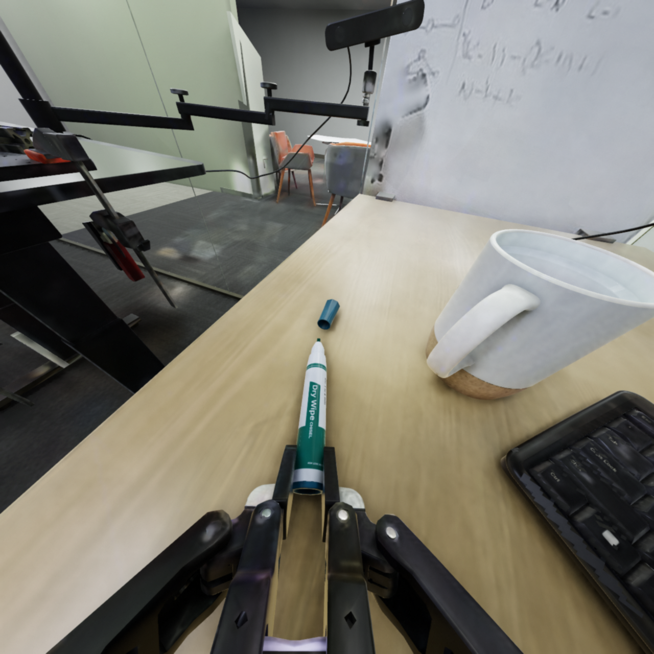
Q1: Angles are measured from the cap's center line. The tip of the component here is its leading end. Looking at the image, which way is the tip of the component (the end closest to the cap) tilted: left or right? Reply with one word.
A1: left
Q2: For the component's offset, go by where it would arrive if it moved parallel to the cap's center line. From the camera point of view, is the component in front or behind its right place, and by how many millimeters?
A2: Behind, 3.4 mm
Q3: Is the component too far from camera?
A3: Yes
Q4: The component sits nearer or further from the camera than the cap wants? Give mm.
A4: Further, 3.4 mm.
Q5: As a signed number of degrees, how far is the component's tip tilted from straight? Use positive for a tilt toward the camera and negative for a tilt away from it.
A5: -7°
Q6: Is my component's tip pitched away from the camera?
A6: Yes.
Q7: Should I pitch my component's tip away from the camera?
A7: No.
